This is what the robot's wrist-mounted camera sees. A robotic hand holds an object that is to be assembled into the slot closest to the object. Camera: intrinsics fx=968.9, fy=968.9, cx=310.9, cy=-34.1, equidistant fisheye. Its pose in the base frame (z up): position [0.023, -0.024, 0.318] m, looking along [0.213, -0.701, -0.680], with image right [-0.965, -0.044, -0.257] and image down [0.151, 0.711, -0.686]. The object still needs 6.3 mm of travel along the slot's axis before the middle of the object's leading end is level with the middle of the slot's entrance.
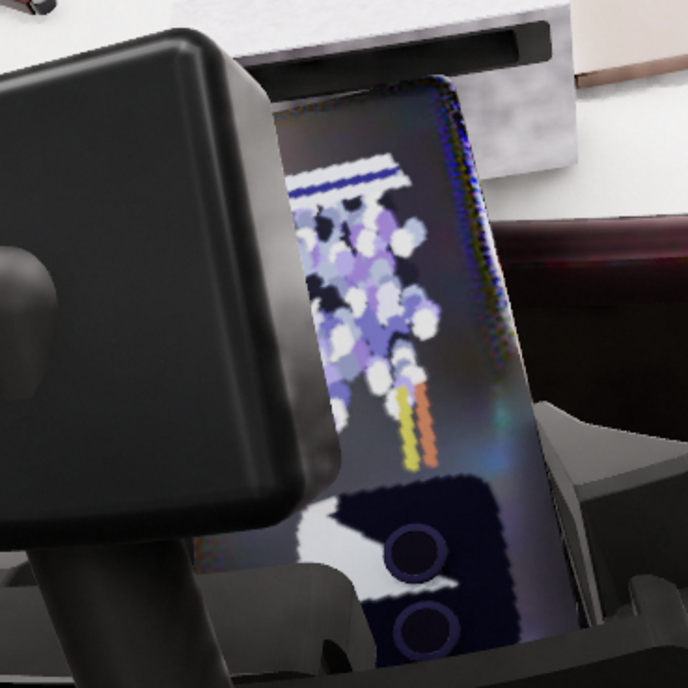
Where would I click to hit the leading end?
(320, 110)
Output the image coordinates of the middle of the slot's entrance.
(369, 69)
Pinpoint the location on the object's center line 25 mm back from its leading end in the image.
(328, 181)
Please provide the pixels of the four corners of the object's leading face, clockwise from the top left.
(192, 128), (443, 69), (448, 90), (203, 147)
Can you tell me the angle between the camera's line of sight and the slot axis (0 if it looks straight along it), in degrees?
51.0
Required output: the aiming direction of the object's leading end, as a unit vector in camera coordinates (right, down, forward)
[-0.08, -0.65, 0.76]
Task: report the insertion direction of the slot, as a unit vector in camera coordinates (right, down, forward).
[0.01, -0.71, 0.71]
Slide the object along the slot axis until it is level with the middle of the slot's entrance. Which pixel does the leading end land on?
(320, 92)
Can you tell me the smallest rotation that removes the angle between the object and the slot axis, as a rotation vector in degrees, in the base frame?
[-3, 0, -6]
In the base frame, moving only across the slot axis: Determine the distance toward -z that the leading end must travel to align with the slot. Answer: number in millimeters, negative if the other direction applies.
-6.8
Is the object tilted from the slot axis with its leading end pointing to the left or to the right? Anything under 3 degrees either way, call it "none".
left
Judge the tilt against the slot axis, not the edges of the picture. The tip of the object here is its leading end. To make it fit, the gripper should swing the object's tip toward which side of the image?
Right
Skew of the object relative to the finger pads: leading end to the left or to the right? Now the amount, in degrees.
0.2 degrees right
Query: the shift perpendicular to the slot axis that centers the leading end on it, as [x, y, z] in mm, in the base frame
[-15.9, -0.6, 6.8]
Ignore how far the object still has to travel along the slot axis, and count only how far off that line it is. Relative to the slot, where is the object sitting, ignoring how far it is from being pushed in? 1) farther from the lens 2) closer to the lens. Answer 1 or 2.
1
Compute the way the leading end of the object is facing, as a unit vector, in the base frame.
[0.15, -0.99, -0.05]
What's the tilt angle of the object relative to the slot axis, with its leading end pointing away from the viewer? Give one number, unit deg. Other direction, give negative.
4.2
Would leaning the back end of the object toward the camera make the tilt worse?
Yes
